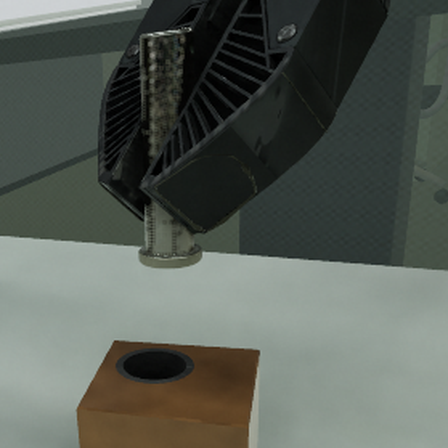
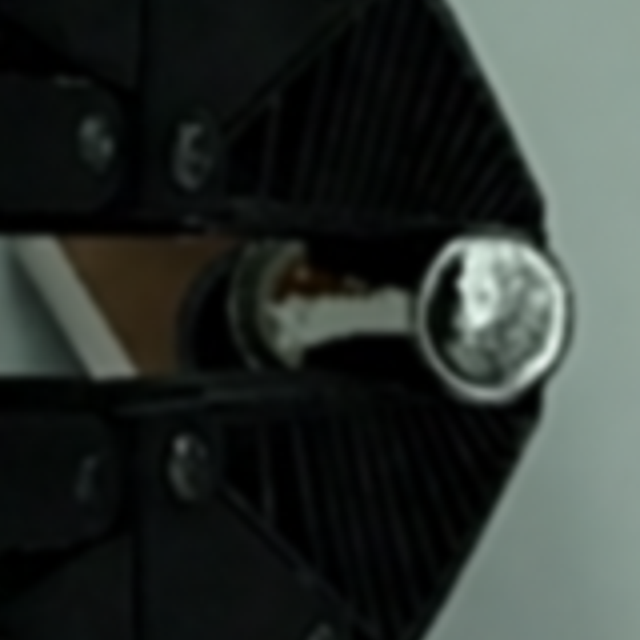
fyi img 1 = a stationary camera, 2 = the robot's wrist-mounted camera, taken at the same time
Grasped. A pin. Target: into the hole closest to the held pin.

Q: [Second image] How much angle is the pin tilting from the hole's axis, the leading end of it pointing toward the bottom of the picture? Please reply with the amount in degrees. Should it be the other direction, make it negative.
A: -1

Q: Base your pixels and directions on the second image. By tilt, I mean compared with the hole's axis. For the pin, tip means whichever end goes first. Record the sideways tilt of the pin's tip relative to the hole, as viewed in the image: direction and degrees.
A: Right, 2°

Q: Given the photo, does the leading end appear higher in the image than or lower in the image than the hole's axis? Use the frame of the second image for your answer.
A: higher

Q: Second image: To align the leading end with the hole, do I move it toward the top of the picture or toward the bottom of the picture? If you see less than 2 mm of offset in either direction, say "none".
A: down
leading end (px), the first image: (170, 260)
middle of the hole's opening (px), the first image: (154, 365)
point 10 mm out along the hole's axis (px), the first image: (153, 336)
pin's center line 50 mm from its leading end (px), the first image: (167, 84)
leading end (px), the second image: (311, 304)
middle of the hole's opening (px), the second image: (270, 340)
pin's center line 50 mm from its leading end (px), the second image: (444, 312)
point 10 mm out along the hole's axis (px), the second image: (290, 341)
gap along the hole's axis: 35.1 mm
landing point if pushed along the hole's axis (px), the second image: (238, 306)
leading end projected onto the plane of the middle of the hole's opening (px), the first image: (172, 364)
